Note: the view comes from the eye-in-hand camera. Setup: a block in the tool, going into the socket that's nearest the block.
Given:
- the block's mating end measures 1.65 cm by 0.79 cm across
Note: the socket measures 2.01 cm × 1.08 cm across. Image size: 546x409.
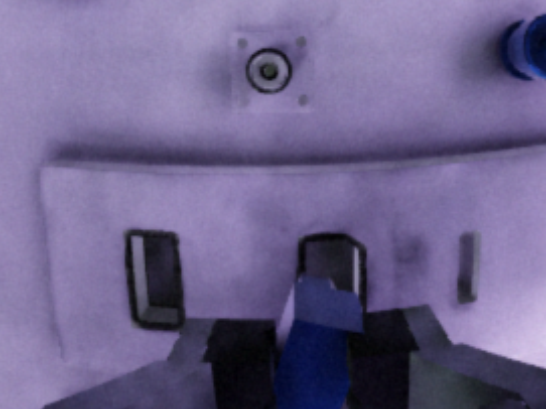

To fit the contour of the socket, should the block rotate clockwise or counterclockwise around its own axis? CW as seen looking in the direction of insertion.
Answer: counterclockwise
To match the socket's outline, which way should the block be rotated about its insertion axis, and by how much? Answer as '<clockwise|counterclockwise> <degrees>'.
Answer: counterclockwise 15.9
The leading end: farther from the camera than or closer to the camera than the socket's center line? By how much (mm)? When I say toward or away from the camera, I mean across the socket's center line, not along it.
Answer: 3.8 mm farther
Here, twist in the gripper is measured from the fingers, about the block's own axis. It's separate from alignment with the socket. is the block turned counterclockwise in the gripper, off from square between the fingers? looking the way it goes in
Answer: no
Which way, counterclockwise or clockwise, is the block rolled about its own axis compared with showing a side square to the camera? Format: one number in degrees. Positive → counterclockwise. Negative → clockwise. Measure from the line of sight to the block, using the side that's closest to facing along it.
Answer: -17.9
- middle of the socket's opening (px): (332, 285)
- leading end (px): (308, 309)
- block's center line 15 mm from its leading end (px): (310, 345)
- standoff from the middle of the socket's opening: 2.7 mm
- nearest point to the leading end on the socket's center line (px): (333, 290)
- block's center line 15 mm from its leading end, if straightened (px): (311, 345)
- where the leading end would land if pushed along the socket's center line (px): (308, 304)
